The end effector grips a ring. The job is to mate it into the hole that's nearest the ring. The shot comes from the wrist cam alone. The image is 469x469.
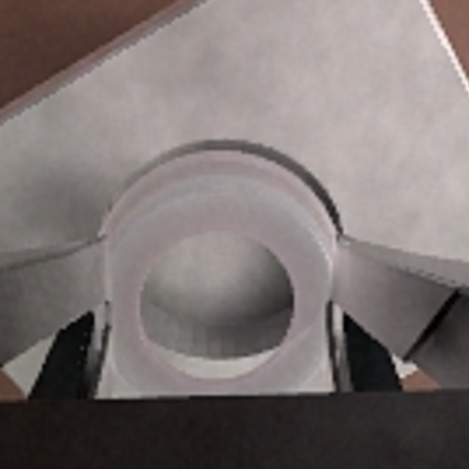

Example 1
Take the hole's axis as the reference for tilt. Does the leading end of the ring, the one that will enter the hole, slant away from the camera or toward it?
away
